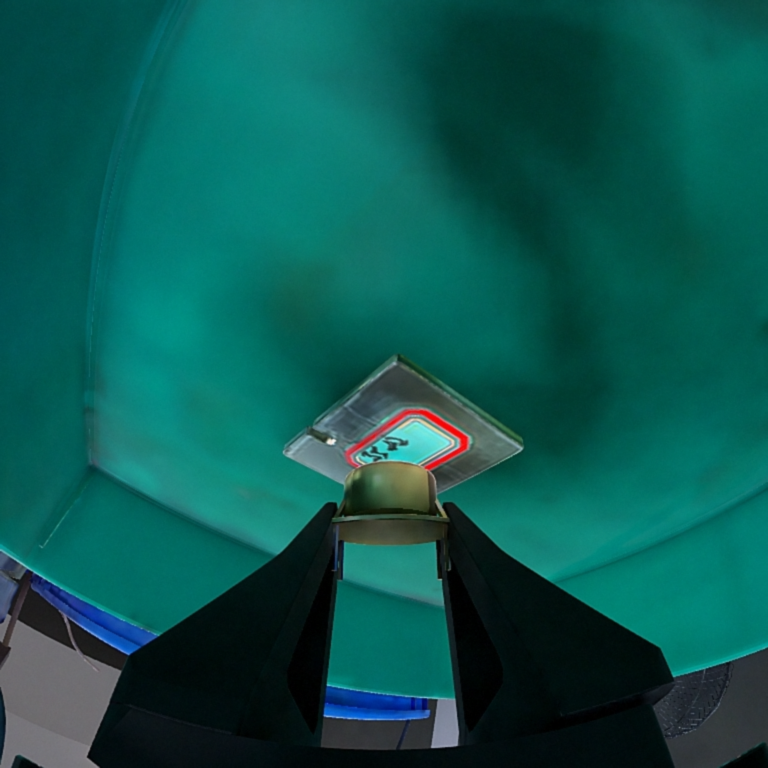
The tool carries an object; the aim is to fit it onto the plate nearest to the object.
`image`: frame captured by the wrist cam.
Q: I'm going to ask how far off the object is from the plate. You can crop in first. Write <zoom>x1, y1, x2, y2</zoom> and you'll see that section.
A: <zoom>260, 270, 640, 650</zoom>
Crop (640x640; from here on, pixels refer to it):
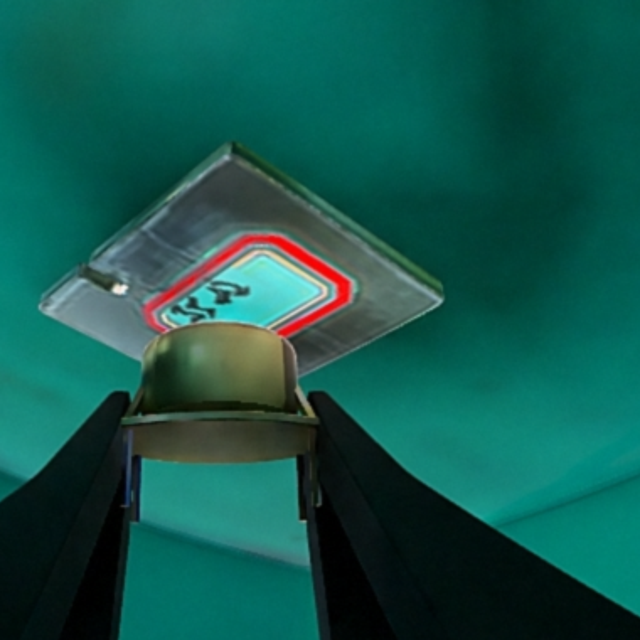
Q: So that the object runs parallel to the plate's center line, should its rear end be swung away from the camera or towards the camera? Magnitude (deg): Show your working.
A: Leading end at (218, 347)
20 mm back along its center line: (219, 459)
If it were straight, that would be at (204, 453)
The difference has a component of 6.3 px away from the camera
At about 2.35 px/mm, that's 6.3 / 2.35 = 2.7 mm
Its rear end leans asin(2.7 / 20) = 8° that way, so its leading end points towards the camera
So: 8° towards
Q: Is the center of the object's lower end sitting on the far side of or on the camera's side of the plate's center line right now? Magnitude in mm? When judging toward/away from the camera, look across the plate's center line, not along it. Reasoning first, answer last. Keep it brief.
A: Leading end at (218, 347), plate at (229, 310)
Gap along the axis ≈ 8.1 mm
Pushed straight on, it lands at (223, 309)
Its miss has a component of 0.5 px away from the camera
Scale that way ≈ 3.17 px/mm
Offset = 0.5 / 3.17 = 0.2 mm
So: 0.2 mm to the far side
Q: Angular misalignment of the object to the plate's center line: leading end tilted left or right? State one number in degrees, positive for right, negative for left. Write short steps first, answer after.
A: Leading end at (218, 347)
20 mm back along its center line: (219, 459)
If it were straight, that would be at (204, 453)
The difference has a component of 15.7 px right
At about 6.31 px/mm, that's 15.7 / 6.31 = 2.5 mm
Its rear end leans asin(2.5 / 20) = 7° that way, so its leading end points left
So: -7
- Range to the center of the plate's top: 12.1 cm
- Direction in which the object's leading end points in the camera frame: [0.00, -0.80, 0.60]
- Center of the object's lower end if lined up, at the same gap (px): (224, 347)
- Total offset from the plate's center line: 1.0 mm
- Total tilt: 11°
